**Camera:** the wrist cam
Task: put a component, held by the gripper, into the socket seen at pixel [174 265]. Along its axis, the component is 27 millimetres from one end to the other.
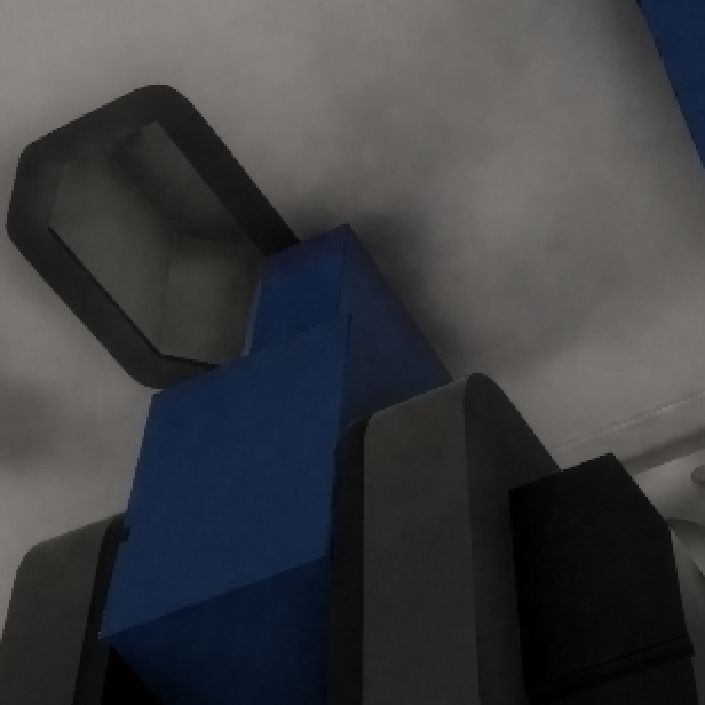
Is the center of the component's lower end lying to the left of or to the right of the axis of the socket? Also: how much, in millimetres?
11 mm right
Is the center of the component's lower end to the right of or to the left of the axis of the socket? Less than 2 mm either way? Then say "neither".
right
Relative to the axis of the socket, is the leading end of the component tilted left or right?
right
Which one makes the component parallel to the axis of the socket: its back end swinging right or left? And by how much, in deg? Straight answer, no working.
4° right
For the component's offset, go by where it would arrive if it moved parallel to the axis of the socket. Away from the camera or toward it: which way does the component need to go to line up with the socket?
toward
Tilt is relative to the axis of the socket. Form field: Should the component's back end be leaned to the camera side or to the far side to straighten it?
The back end should be leaned 4° to the far side.
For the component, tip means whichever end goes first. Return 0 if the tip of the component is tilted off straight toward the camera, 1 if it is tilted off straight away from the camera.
1
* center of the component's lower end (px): [365, 360]
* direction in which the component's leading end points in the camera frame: [0.09, -0.50, 0.86]
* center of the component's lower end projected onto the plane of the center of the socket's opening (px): [365, 323]
